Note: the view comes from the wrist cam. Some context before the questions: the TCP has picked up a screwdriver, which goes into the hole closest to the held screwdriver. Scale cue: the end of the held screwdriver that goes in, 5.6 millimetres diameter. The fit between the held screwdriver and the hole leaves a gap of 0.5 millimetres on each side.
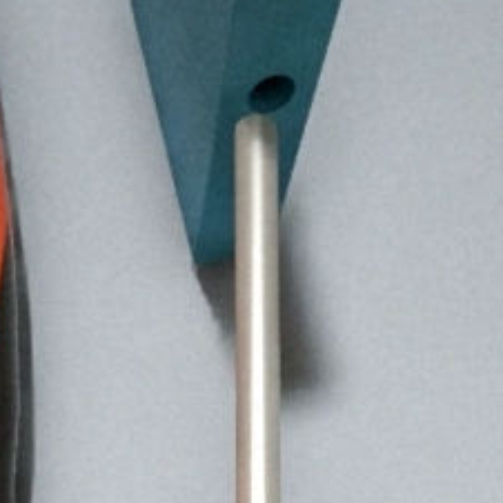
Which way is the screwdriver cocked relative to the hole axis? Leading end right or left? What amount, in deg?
11° right
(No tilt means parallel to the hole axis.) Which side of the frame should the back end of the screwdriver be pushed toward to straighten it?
Right
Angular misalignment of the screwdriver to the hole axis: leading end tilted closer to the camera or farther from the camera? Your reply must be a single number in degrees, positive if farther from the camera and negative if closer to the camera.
+11
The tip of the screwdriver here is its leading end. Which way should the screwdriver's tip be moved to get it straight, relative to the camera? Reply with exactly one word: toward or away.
toward
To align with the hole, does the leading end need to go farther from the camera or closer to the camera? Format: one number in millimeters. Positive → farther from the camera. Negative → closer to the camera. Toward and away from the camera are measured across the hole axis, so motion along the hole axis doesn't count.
+2.3
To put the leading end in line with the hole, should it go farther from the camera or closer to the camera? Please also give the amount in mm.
2.3 mm farther
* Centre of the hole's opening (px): (271, 94)
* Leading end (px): (256, 130)
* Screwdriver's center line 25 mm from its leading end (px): (257, 301)
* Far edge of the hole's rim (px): (275, 111)
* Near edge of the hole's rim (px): (267, 77)
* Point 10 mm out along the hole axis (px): (289, 166)
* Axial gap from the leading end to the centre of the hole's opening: 5.3 mm
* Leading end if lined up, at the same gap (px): (280, 133)
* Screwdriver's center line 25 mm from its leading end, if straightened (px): (300, 313)
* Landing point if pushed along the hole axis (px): (246, 91)
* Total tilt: 16°
